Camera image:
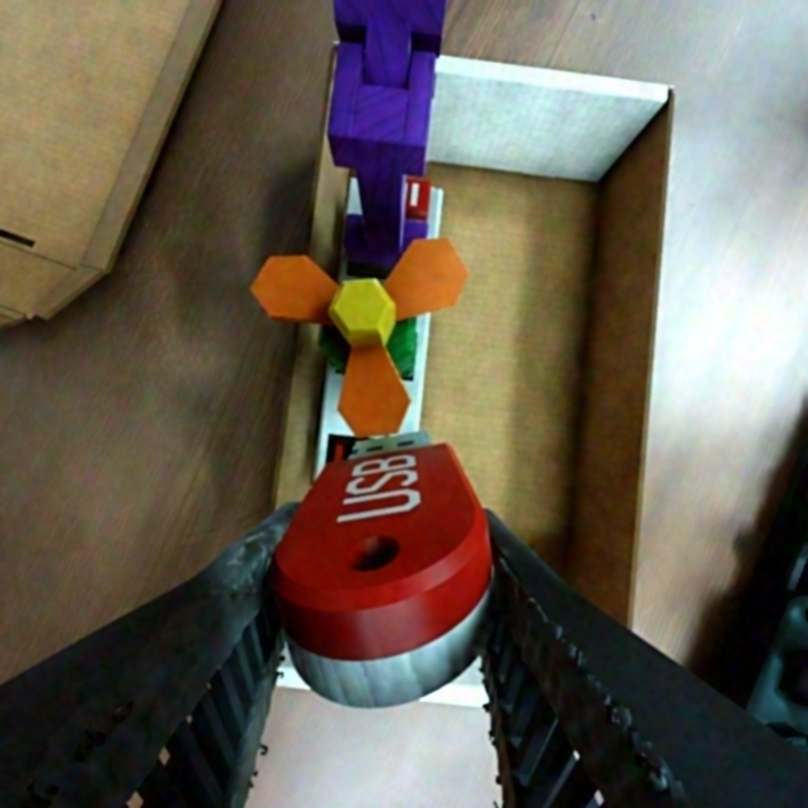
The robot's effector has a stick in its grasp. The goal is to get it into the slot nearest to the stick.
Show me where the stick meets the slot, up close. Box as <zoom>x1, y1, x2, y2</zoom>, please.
<zoom>230, 290, 630, 690</zoom>
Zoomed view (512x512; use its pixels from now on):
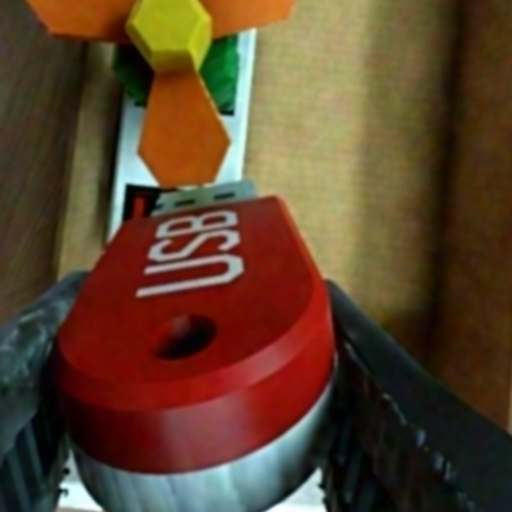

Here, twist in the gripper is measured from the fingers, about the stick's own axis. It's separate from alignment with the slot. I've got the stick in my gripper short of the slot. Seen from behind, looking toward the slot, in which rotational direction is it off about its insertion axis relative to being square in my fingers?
Counter-clockwise

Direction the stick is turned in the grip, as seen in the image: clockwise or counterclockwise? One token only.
counterclockwise

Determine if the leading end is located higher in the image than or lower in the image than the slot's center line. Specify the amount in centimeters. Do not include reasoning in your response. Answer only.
higher, 0.73 cm

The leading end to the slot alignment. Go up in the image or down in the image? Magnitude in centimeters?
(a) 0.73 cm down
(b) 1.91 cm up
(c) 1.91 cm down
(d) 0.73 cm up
a

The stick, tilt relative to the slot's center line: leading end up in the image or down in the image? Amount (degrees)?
up, 13°

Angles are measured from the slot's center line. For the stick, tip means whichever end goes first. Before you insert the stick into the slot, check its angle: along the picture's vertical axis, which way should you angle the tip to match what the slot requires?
Down

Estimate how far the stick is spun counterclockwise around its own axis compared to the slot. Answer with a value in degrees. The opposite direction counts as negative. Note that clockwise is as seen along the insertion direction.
16

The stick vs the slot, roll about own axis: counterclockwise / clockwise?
counterclockwise

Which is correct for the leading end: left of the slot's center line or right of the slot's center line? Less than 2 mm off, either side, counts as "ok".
right

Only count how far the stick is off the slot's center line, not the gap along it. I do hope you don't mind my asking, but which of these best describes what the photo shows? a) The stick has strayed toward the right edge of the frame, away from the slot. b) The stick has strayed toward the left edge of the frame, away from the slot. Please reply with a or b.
a

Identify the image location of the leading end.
(209,201)

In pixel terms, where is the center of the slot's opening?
(173,214)

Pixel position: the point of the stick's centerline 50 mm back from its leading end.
(205,261)

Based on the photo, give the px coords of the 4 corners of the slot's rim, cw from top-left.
(129,188), (221,197), (216,240), (124,231)

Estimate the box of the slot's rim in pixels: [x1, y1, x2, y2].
[124, 188, 221, 240]

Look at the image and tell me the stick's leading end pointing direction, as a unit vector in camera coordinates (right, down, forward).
[-0.01, -0.17, 0.98]

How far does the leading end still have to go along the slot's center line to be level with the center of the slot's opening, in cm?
Can't tell exactly when looking along the axis: roughly 1.90 to 3.90 cm. A look from the side would settle it.

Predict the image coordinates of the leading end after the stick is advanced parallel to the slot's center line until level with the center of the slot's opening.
(209,196)
